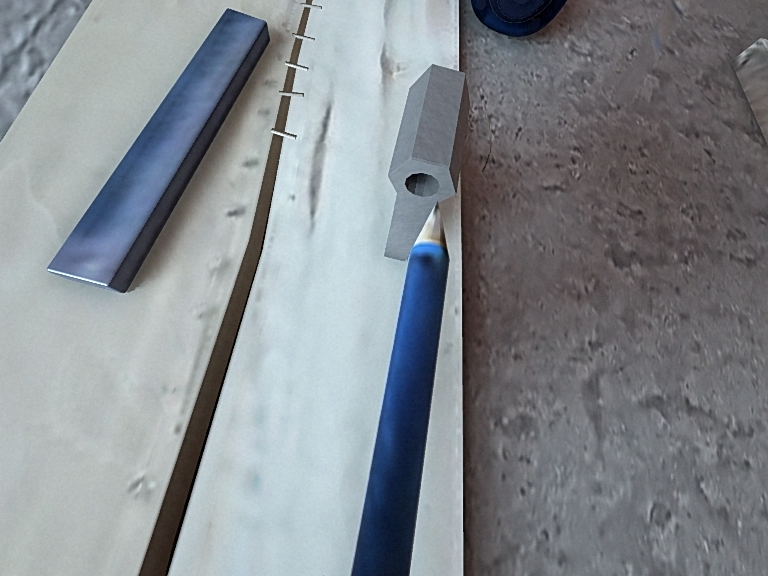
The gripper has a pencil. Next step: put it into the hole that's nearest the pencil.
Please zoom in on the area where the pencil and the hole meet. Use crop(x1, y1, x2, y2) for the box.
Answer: crop(370, 150, 530, 310)
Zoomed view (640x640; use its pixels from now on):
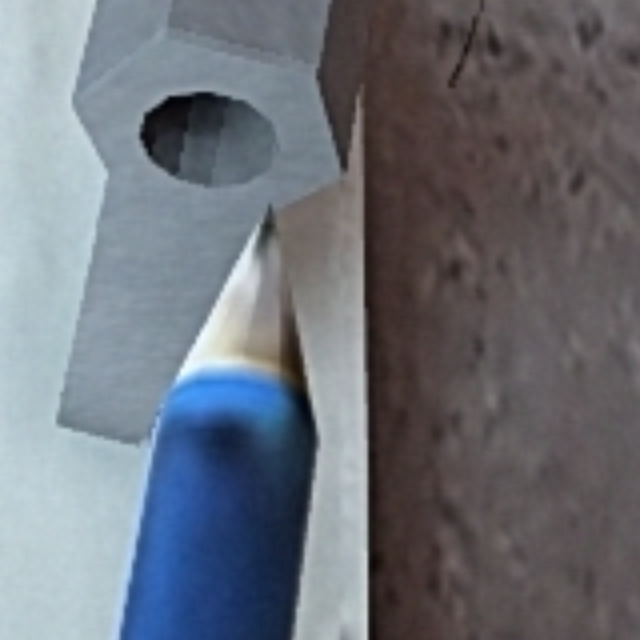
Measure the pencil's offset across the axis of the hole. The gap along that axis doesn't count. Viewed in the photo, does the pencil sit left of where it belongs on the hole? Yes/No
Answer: No
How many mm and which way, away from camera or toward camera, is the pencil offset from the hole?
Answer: 2.6 mm away from the camera.
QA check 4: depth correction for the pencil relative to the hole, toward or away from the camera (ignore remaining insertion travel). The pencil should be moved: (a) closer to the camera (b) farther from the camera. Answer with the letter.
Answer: a
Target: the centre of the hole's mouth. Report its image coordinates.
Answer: [208, 142]
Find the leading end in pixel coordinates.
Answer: [271, 202]
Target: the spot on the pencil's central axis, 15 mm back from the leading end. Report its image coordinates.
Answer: [235, 431]
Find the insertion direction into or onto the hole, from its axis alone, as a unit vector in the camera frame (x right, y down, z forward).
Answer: [0.20, -0.93, 0.31]
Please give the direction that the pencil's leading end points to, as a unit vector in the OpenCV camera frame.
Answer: [0.19, -0.92, 0.34]
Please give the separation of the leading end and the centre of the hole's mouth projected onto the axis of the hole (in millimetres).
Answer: 1.4
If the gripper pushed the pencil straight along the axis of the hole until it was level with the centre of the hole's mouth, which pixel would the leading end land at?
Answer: [275, 181]
